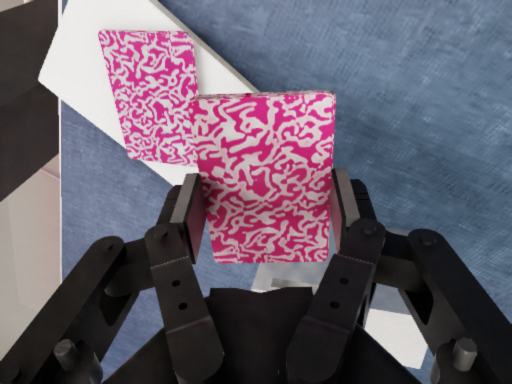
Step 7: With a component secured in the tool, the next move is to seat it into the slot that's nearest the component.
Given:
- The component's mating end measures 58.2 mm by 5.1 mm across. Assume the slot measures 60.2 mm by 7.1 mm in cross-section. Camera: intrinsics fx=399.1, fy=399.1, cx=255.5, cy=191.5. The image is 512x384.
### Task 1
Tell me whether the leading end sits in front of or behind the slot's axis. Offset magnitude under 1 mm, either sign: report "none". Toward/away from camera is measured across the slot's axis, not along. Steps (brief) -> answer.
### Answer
Leading end at (270, 260), slot at (319, 289)
Gap along the axis ≈ 43.7 mm
Pushed straight in, it lands at (273, 312)
Its miss has a component of 24.2 px toward the viewer
Scale that way ≈ 1.39 px/mm
Offset = 24.2 / 1.39 = 17.4 mm
Answer: in front
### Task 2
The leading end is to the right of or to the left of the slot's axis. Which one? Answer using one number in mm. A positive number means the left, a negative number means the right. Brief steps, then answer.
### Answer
Leading end at (270, 260), slot at (319, 289)
Gap along the axis ≈ 43.7 mm
Pushed straight in, it lands at (273, 312)
Its miss has a component of 45.9 px to the left
Scale that way ≈ 1.7 px/mm
Offset = 45.9 / 1.7 = 27.0 mm
Answer: 27.0
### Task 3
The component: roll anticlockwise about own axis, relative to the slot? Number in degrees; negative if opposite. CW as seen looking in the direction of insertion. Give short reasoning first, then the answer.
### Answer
Across its leading end, its midline runs from (216, 261) to (325, 259)
Matched to the slot, that would run from (219, 253) to (325, 268)
So it's rolled about 12° anticlockwise
Answer: 12
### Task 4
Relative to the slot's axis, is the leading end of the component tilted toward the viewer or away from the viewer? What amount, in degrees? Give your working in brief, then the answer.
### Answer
If it were straight, the component would be seen about 43° from end-on
It's seen about 47° from end-on
Its back end leans 47 - 43 = 4° away from the viewer, so its leading end points toward the viewer
Answer: 4° toward
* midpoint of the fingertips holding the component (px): (266, 190)
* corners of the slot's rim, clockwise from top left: (272, 277), (371, 293), (370, 303), (270, 286)
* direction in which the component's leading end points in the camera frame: [0.07, 0.83, 0.55]
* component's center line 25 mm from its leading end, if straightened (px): (268, 224)
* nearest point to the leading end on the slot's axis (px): (322, 237)
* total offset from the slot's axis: 32.1 mm
